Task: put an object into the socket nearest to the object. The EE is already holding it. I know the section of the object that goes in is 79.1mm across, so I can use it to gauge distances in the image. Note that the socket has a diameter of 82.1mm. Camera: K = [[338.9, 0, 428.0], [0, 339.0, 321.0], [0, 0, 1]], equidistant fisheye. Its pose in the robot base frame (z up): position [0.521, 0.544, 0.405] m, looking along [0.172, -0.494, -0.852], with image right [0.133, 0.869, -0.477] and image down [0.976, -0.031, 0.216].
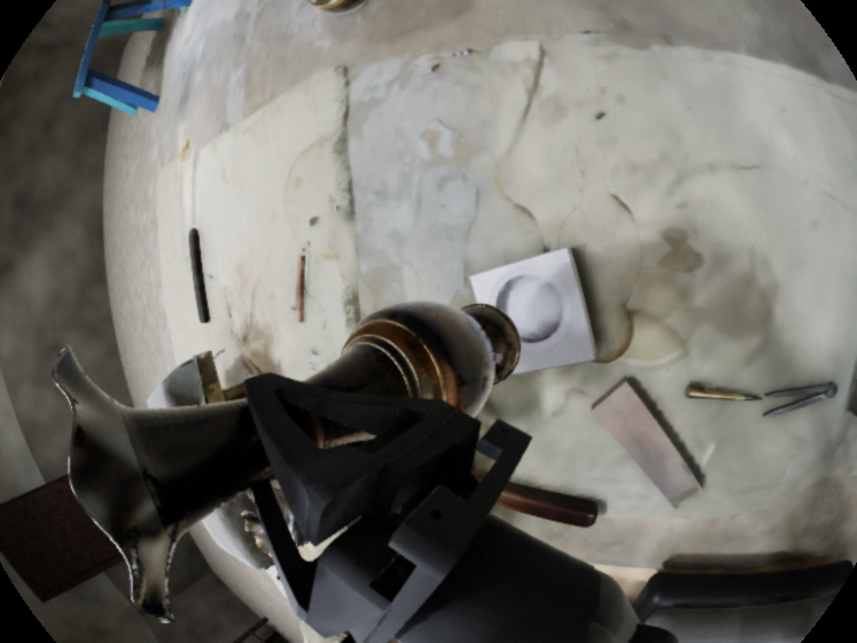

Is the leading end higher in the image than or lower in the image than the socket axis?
Lower
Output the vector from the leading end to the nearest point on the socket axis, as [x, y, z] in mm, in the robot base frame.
[-14.9, 25.6, 0.0]
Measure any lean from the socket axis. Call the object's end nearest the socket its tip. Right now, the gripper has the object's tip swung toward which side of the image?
Right
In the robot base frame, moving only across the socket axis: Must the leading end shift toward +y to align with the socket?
Yes
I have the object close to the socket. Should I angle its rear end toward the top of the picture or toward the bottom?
Bottom
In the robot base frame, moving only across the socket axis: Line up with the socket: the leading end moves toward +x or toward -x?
-x
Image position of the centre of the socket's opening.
(528, 309)
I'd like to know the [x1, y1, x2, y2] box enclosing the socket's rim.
[495, 274, 562, 343]
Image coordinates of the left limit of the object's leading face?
(446, 338)
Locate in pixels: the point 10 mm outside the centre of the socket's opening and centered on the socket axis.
(526, 310)
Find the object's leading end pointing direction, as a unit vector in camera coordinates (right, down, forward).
[0.54, -0.12, 0.83]
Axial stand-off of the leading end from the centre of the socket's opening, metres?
Hard to tell from this far: about 0.067 to 0.108 m. A closer look would settle it.
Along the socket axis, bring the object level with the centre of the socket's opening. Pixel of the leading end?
(509, 322)
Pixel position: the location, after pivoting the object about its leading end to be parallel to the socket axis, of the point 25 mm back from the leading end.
(472, 352)
